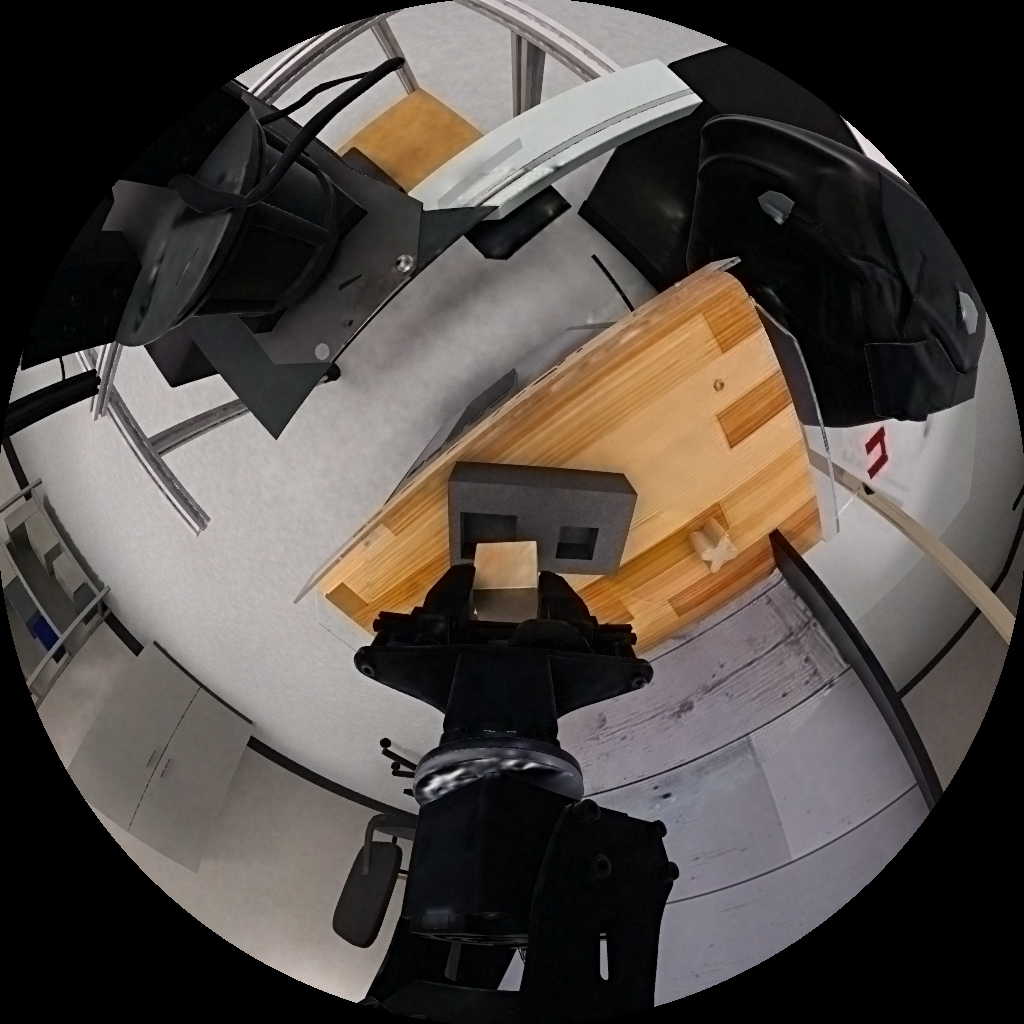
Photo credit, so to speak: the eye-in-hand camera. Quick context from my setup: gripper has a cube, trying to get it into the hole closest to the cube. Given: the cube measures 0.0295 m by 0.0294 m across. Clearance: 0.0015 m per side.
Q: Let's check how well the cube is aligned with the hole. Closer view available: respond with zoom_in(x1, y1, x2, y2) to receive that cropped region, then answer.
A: zoom_in(420, 470, 600, 650)
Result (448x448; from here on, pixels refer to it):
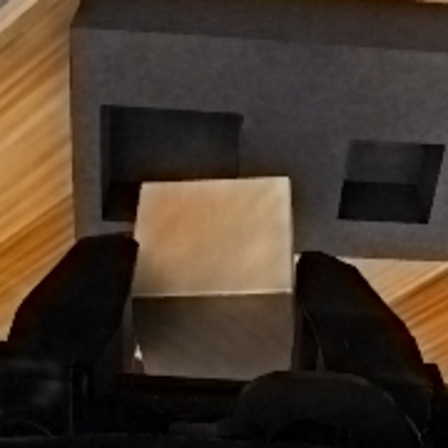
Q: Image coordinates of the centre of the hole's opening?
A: [169, 169]
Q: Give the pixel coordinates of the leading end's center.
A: [222, 229]
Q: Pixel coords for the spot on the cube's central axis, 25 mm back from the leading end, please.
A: [217, 325]
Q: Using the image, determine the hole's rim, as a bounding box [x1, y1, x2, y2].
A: [100, 104, 243, 229]
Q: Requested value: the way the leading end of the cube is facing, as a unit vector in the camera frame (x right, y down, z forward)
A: [0.03, -0.62, 0.79]
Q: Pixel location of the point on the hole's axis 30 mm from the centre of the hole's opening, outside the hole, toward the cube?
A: [158, 248]
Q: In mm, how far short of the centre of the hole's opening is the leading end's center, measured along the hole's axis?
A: 26.3 mm
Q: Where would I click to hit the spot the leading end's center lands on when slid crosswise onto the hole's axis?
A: [160, 237]
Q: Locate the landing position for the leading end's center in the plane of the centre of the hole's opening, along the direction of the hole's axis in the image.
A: [224, 162]
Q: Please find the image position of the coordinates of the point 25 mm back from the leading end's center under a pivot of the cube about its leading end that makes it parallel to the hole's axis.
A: [219, 310]
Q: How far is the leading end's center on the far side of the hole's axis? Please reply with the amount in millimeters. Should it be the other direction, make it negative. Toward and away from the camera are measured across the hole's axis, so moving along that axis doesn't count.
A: -3.4
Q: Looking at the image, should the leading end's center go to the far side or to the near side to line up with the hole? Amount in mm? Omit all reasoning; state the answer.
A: far side, 3.4 mm
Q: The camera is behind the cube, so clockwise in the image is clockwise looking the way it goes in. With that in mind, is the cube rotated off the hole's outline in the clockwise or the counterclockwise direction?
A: It's rotated off in the counterclockwise direction.
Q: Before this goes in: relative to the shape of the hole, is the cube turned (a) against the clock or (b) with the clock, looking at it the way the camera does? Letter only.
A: a
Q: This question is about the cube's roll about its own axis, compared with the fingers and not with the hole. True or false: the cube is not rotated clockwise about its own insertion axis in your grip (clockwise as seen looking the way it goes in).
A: True
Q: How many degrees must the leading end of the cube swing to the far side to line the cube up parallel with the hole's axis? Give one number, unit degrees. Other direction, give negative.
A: +10
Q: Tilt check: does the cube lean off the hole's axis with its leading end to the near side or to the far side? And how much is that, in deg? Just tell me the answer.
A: near side, 10°
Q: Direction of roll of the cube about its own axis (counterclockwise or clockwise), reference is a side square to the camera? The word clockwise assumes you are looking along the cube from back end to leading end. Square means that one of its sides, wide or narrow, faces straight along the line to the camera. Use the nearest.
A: counterclockwise
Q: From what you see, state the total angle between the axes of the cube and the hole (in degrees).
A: 10°
